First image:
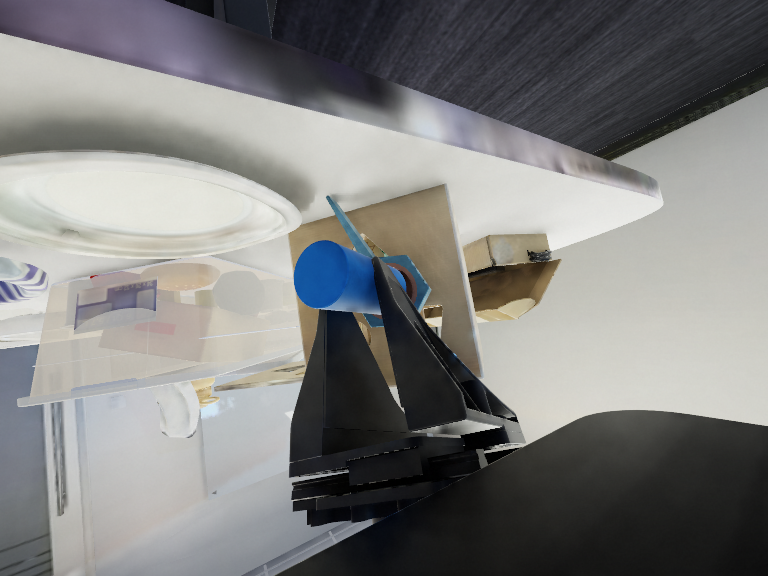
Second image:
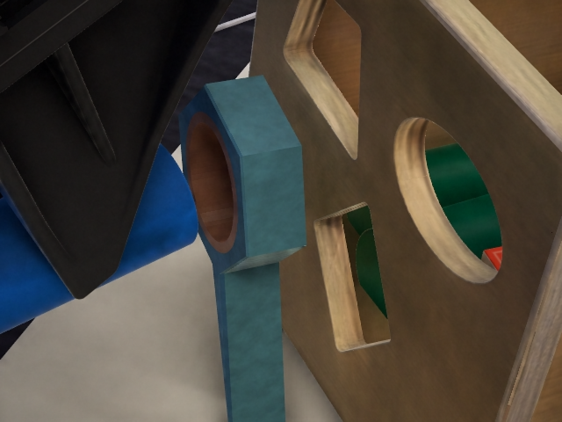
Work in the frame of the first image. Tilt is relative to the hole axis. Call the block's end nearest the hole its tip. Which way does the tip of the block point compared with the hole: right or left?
Right
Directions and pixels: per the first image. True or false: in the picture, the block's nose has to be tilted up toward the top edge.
True
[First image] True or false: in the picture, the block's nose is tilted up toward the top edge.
False
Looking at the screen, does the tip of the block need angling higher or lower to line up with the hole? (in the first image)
Higher
